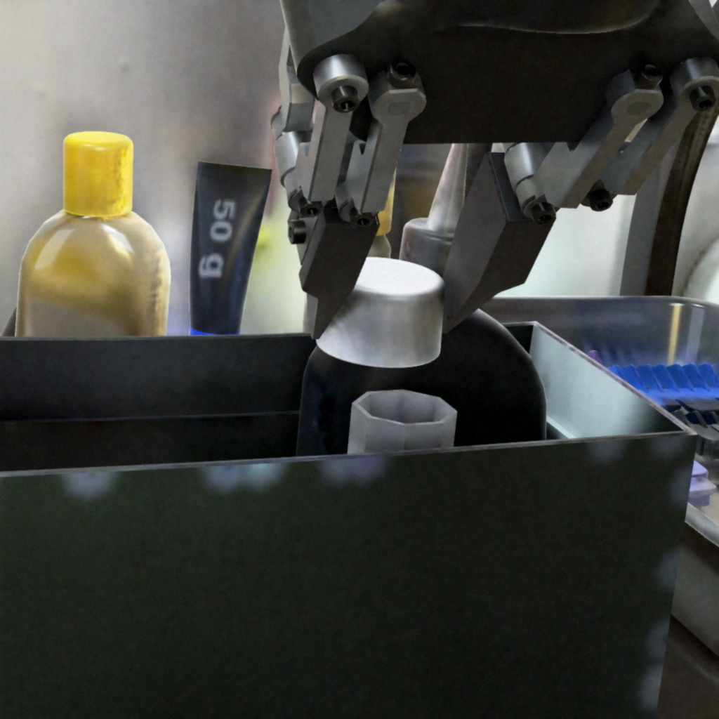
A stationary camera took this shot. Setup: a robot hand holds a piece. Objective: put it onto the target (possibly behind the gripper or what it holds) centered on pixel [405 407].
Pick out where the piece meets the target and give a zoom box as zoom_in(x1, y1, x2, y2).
zoom_in(250, 230, 510, 490)
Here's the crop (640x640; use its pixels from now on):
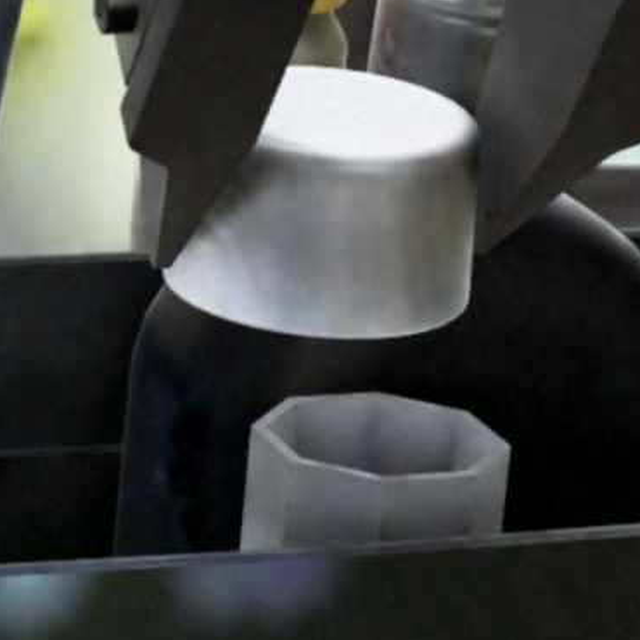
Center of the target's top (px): (383, 435)
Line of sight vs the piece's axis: 70°
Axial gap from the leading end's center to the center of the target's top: 17 mm

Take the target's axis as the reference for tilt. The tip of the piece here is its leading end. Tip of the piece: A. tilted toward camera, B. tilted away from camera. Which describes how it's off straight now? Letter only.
B

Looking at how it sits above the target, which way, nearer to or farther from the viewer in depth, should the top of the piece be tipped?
Away from the viewer
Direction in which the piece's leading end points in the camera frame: [-0.08, 0.93, 0.35]
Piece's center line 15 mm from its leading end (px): (328, 148)
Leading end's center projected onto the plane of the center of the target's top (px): (301, 439)
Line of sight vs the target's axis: 70°

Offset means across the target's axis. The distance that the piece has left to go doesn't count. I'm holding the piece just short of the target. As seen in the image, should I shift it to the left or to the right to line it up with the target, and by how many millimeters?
To the right, 9 mm

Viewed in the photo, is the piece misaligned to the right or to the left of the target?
Left

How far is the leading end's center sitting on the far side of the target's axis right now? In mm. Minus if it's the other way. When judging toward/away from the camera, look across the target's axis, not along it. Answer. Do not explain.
-4

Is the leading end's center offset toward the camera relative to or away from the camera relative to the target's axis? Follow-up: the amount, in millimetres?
Toward, 4 mm
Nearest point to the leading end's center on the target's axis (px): (398, 283)
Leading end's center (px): (316, 285)
